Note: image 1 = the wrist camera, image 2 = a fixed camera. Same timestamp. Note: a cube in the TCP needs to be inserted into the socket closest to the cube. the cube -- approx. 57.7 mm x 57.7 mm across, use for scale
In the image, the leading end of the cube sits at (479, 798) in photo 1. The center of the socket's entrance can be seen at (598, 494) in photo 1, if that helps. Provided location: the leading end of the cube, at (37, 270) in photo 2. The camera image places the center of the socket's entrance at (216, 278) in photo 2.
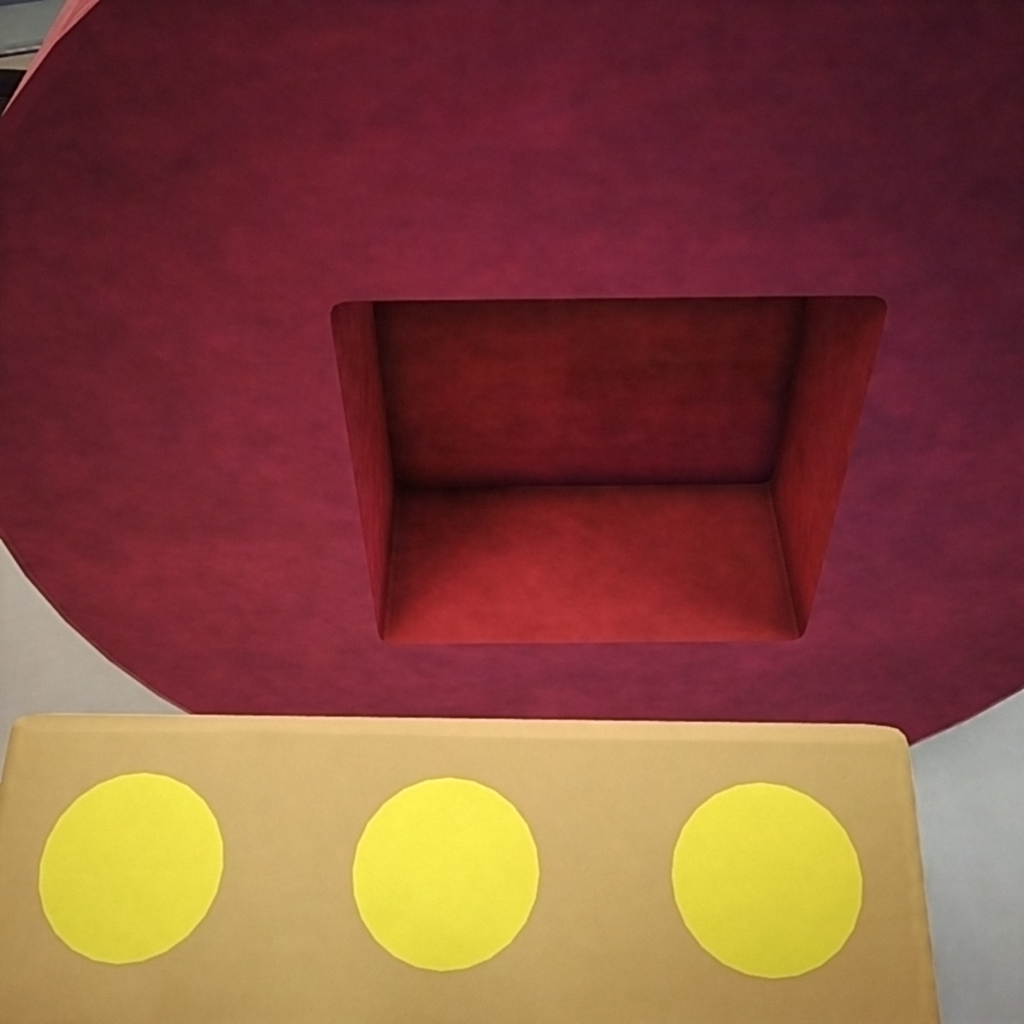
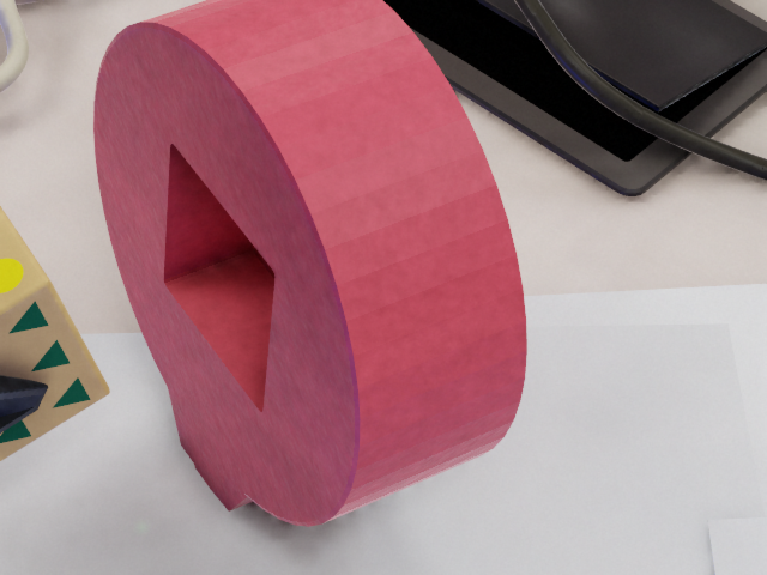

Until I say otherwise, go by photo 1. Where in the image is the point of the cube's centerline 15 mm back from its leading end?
(472, 989)
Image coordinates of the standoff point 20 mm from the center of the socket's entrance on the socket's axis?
(606, 624)
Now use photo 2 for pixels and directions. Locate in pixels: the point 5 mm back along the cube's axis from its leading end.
(22, 279)
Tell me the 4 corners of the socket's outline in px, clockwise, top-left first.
(170, 140), (275, 273), (262, 414), (163, 283)
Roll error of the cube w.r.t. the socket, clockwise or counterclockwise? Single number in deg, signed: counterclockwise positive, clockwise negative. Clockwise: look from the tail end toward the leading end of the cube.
0.8
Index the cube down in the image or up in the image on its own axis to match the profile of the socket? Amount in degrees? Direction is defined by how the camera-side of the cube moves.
Down, 0.8°
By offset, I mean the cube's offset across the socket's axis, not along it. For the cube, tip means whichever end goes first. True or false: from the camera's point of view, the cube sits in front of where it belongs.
True
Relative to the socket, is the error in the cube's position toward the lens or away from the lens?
Toward the lens
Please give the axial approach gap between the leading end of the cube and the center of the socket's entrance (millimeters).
50.5 mm
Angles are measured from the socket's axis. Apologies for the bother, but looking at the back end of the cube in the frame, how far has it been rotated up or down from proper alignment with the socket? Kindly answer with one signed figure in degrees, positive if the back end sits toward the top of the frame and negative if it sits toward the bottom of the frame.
-11.2°
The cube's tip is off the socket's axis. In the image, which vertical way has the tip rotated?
Up
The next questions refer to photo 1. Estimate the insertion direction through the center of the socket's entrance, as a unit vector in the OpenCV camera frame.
[0.00, -0.73, 0.69]
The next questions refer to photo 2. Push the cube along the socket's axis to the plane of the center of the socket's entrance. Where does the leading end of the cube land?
(196, 212)
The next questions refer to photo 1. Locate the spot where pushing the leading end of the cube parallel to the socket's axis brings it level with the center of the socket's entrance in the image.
(488, 401)
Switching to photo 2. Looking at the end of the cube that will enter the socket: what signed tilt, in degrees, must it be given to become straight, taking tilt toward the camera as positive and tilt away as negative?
-16.2°
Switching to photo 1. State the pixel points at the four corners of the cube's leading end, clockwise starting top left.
(5, 705), (913, 717), (768, 856), (225, 846)
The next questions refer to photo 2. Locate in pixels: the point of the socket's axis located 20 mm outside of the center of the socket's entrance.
(155, 301)
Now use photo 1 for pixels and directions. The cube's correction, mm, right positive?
12.6 mm
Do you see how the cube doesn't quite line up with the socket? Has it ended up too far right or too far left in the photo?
It's ended up too far left.
